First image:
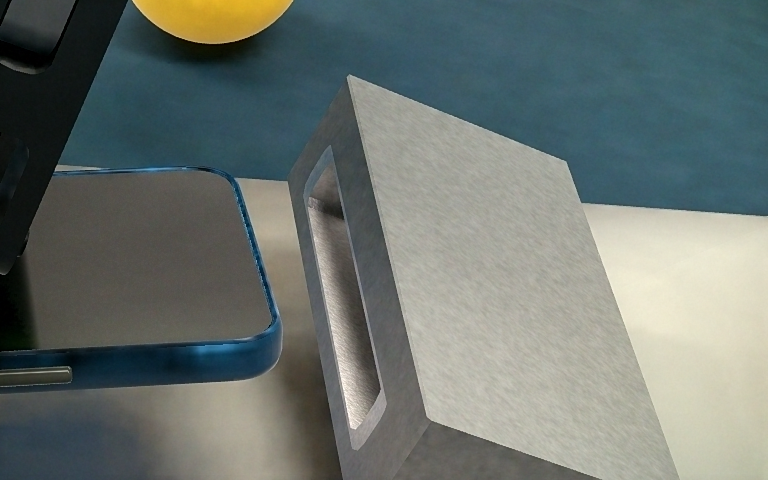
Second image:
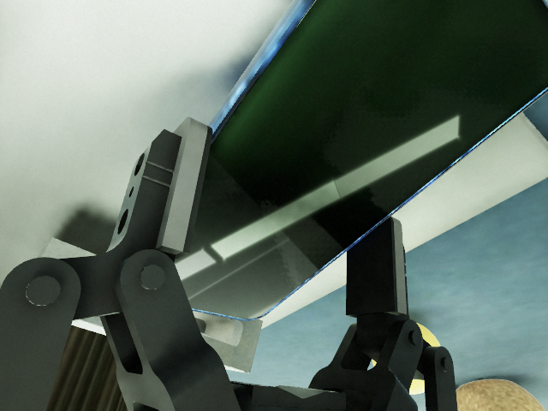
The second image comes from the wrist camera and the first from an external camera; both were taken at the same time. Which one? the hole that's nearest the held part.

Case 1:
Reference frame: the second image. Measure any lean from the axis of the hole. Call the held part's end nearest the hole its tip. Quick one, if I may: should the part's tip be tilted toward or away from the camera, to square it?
Away
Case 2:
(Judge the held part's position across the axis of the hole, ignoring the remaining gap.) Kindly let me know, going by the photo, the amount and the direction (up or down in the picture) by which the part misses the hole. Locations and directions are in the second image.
Up, 1.1 mm
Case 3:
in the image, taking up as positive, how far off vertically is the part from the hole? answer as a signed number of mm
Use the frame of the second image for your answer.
+1.1 mm
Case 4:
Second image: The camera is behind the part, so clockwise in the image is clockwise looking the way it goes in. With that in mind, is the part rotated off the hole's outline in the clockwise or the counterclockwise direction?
It's rotated off in the counterclockwise direction.
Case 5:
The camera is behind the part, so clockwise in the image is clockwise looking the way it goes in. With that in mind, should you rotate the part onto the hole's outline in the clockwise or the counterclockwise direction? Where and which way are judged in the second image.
Rotate it in the clockwise direction.
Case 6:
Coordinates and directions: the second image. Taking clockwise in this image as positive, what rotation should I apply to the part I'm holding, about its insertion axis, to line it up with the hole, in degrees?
+9°
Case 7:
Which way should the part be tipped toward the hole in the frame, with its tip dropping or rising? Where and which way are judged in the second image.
rising
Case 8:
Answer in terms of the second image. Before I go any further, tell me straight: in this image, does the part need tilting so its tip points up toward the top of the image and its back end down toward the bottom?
Yes
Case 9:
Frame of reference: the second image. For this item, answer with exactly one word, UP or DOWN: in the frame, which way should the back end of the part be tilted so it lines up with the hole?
DOWN
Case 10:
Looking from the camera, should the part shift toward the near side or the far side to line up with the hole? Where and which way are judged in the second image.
Near side
